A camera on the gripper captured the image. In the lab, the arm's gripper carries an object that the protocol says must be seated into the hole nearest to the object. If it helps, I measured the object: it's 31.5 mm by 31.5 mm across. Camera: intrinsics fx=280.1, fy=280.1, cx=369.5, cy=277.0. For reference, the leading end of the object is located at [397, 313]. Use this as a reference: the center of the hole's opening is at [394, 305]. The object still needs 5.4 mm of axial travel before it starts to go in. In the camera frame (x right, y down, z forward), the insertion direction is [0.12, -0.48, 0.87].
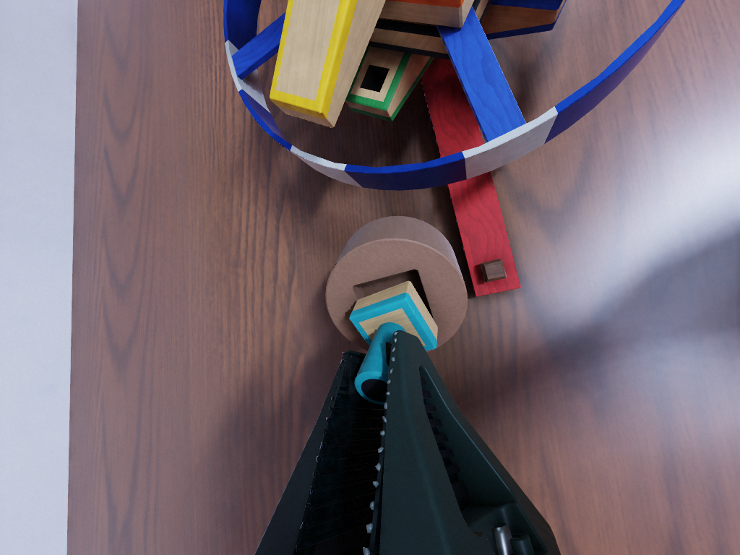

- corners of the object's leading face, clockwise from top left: [356, 299], [410, 278], [438, 327], [386, 341]
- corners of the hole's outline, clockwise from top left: [351, 286], [417, 268], [435, 324], [374, 336]
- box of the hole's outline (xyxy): [351, 268, 435, 336]
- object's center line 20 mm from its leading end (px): [390, 340]
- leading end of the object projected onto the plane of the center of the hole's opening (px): [397, 307]
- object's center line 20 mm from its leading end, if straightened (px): [395, 338]
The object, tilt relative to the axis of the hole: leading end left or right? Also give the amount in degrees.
6° right
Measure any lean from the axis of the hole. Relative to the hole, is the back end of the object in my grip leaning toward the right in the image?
No
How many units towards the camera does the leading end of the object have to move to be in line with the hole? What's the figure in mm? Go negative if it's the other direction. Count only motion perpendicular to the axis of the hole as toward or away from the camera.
0.9
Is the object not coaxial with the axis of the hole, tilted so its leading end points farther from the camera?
no
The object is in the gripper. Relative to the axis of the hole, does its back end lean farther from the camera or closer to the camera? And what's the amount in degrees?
4° farther
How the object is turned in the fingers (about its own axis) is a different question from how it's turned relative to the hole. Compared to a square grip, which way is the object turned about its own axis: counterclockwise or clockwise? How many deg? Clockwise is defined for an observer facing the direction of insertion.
6° clockwise
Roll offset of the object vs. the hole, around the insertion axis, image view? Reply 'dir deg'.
ccw 11
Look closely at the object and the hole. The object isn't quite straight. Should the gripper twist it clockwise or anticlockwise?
clockwise
